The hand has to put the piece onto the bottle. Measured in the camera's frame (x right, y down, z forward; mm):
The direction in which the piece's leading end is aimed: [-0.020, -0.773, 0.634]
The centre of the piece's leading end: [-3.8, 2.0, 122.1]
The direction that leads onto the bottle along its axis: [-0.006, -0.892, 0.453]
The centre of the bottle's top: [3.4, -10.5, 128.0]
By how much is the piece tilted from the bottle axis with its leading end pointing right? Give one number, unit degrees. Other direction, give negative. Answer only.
-1

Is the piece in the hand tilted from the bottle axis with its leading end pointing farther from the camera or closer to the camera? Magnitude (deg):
12 degrees farther

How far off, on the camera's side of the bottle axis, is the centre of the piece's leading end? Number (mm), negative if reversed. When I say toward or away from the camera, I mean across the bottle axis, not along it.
-0.4

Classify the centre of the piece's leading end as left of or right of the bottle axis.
left
